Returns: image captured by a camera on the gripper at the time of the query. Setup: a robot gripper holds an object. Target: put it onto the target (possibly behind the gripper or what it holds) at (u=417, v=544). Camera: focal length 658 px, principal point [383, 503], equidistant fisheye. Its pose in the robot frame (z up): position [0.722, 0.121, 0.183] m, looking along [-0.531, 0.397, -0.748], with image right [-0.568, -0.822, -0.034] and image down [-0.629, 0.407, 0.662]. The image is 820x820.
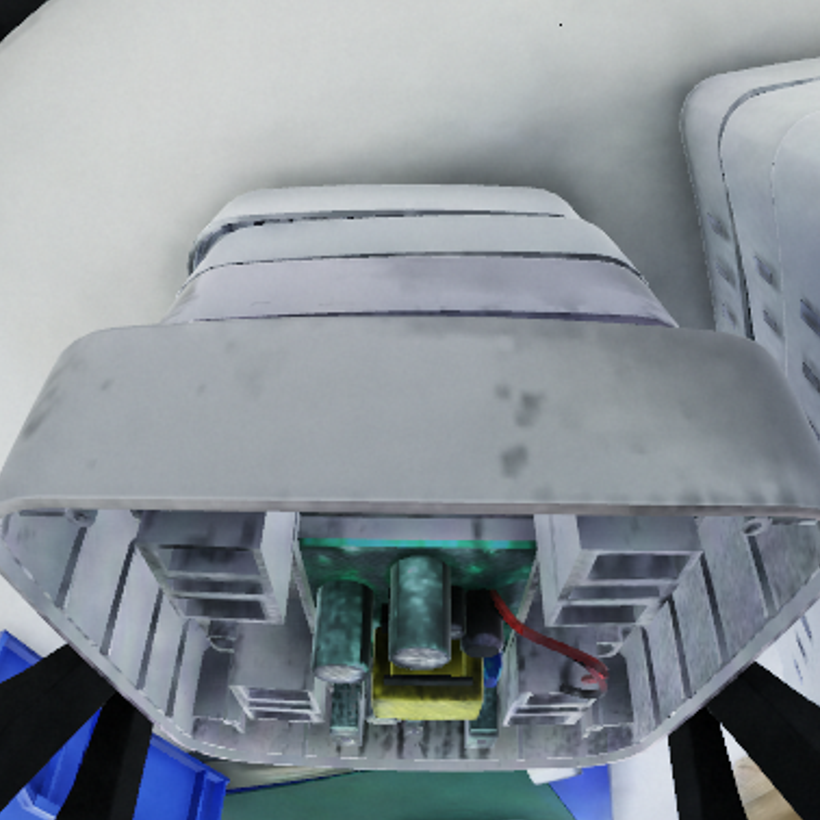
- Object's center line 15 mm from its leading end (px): [415, 640]
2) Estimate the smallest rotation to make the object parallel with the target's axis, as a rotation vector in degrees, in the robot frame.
[7, 10, 0]
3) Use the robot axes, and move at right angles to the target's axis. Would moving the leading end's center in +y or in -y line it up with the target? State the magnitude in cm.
+y, 0.67 cm
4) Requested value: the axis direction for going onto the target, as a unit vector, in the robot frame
[0.00, 0.00, -1.00]
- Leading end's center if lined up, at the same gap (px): [417, 604]
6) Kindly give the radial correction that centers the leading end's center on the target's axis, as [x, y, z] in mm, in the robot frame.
[-10.7, 6.7, 0.0]
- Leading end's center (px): [416, 552]
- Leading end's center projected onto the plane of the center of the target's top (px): [416, 492]
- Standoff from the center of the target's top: 1.46 cm
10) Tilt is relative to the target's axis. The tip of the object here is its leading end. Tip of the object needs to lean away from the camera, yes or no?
Yes
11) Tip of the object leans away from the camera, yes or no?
No
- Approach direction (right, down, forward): [0.03, -0.66, 0.75]
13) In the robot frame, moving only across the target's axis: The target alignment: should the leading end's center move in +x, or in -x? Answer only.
-x
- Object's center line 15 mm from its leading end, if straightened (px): [416, 628]
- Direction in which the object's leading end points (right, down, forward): [0.04, -0.81, 0.58]
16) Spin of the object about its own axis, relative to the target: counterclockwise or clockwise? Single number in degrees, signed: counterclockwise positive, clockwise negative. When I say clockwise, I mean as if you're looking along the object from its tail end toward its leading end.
-1
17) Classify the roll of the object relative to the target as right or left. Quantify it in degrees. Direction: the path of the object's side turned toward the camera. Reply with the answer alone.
Right, 1°
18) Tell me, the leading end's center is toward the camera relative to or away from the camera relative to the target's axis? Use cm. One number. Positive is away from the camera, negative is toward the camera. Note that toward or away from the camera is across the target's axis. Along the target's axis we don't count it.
-1.27
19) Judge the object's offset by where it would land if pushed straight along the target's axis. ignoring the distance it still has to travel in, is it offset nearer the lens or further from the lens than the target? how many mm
nearer the lens, 12.7 mm
